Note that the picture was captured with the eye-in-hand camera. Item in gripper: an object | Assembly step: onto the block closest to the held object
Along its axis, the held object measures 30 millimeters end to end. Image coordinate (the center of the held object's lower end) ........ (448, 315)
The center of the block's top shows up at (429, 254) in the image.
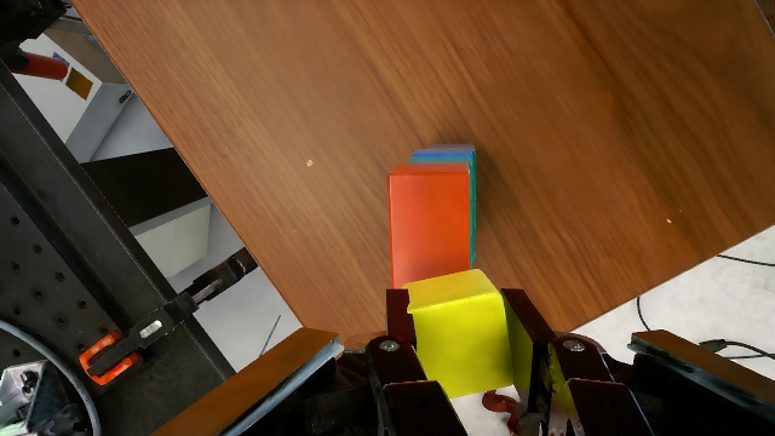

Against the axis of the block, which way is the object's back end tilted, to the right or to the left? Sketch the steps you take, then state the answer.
Leading end at (448, 315)
20 mm back along its center line: (457, 336)
If it were straight, that would be at (446, 341)
The difference has a component of 9.9 px to the right
At about 3.31 px/mm, that's 9.9 / 3.31 = 3.0 mm
Its back end leans asin(3.0 / 20) = 9° that way, so its leading end points to the left
Answer: right
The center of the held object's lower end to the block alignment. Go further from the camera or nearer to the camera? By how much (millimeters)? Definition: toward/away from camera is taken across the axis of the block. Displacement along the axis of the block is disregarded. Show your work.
Leading end at (448, 315), block at (429, 254)
Gap along the axis ≈ 14.3 mm
Pushed straight on, it lands at (448, 300)
Its miss has a component of 43.2 px further from the camera
Scale that way ≈ 2.58 px/mm
Offset = 43.2 / 2.58 = 16.7 mm
Answer: nearer, 16.7 mm
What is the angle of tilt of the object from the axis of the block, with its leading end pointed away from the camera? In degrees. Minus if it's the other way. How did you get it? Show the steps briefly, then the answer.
Leading end at (448, 315)
20 mm back along its center line: (457, 336)
If it were straight, that would be at (446, 341)
The difference has a component of 5.9 px nearer to the camera
At about 3.02 px/mm, that's 5.9 / 3.02 = 2.0 mm
Its back end leans asin(2.0 / 20) = 6° that way, so its leading end points further from the camera
Answer: 6
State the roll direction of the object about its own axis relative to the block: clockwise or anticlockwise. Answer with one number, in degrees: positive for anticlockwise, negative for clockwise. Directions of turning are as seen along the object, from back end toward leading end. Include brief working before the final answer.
Across its leading end, its midline runs from (407, 323) to (488, 307)
Matched to the block, that would run from (406, 317) to (489, 313)
So it's rolled about 9° anticlockwise
Answer: 9
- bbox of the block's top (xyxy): [386, 171, 470, 331]
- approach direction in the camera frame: [0.13, -0.22, 0.97]
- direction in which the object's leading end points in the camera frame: [-0.02, -0.14, 0.99]
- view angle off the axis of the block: 17°
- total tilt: 10°
